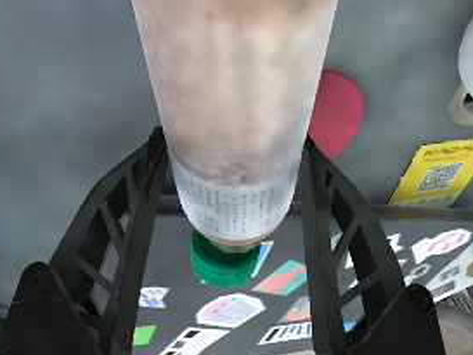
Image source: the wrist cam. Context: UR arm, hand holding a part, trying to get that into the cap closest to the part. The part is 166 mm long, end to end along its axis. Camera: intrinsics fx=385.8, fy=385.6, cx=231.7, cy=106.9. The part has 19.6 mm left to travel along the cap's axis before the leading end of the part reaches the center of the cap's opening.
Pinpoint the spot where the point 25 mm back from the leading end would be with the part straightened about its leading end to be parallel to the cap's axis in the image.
[240, 186]

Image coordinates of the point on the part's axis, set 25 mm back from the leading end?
[235, 199]

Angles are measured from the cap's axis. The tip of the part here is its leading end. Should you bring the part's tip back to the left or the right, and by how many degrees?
The left, 4°

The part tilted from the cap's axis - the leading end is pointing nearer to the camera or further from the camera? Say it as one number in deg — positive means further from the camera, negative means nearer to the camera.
20

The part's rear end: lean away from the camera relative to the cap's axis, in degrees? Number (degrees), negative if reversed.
-20

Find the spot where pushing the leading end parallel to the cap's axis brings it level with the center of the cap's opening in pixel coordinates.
[232, 245]

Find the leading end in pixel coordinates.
[235, 221]

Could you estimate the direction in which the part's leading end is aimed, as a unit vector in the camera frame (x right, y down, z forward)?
[0.01, 0.65, 0.76]

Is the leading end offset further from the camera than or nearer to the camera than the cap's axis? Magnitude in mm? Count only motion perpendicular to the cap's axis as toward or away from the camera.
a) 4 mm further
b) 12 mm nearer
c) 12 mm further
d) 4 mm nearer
d

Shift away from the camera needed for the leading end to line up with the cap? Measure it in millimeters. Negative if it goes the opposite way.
4

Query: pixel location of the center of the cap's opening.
[226, 239]

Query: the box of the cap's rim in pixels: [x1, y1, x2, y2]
[197, 217, 255, 264]
